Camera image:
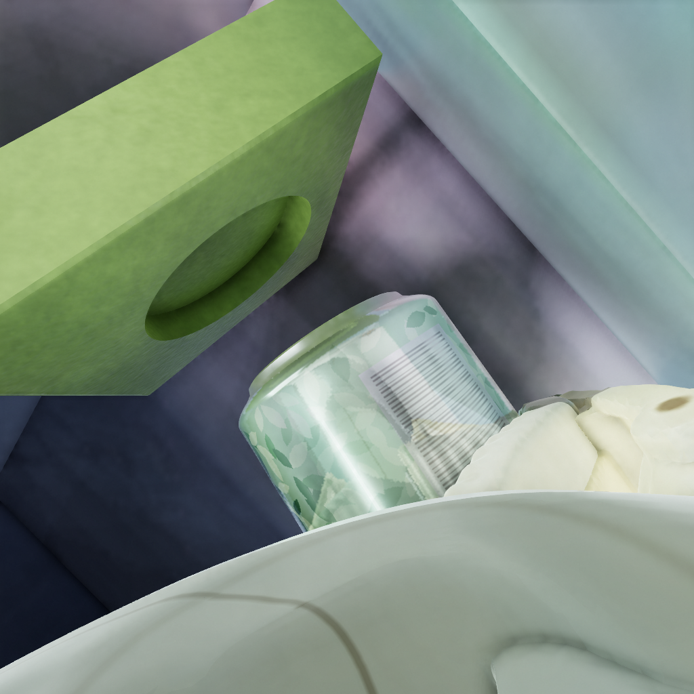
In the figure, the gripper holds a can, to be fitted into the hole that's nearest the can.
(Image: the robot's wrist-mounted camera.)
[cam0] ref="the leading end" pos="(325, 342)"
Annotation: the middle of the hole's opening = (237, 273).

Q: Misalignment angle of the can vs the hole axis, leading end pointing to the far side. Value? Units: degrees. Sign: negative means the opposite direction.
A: 8
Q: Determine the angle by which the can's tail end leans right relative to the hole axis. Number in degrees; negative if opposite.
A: -9
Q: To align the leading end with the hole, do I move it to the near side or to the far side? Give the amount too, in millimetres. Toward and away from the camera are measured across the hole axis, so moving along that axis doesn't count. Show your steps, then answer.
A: Leading end at (325, 342), hole at (237, 273)
Gap along the axis ≈ 37.2 mm
Pushed straight in, it lands at (239, 247)
Its miss has a component of 18.1 px to the near side
Scale that way ≈ 1.13 px/mm
Offset = 18.1 / 1.13 = 16.0 mm
Answer: 16.0 mm to the far side
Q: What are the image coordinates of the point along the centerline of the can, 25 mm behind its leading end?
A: (372, 414)
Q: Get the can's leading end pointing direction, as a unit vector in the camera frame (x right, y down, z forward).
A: [-0.55, -0.83, 0.11]
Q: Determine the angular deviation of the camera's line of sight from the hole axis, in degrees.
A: 72
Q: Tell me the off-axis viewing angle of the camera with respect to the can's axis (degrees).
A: 81
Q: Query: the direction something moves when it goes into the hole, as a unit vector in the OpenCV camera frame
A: [-0.67, -0.74, -0.04]
